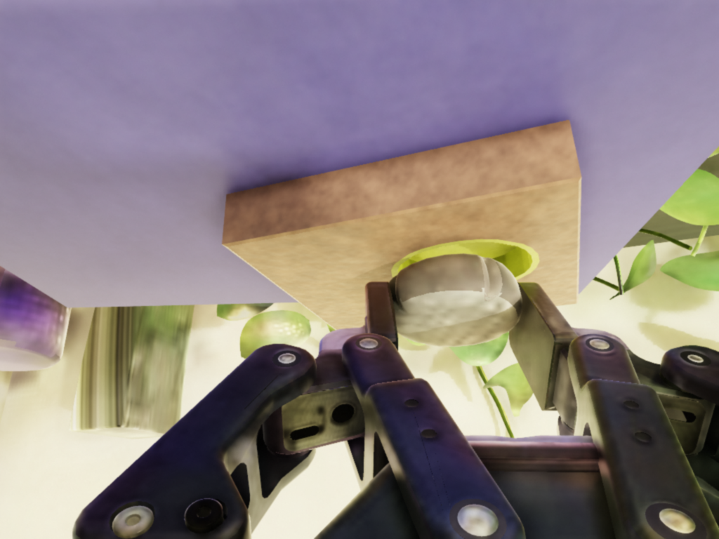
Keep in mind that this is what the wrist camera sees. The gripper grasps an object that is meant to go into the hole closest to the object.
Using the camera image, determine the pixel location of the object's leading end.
(448,281)
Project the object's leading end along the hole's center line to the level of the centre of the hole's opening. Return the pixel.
(447,266)
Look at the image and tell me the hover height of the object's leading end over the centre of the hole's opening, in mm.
5.2
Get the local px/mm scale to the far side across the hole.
1.2
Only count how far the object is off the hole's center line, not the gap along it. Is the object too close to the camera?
Yes.
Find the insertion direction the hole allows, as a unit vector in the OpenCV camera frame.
[-0.02, -0.92, 0.40]
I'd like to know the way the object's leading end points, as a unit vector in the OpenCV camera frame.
[0.00, -0.82, 0.58]
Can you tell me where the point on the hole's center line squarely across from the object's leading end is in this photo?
(465,283)
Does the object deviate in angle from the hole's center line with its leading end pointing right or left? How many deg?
1.1° left
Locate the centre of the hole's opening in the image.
(463,268)
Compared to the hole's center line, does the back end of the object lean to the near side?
Yes
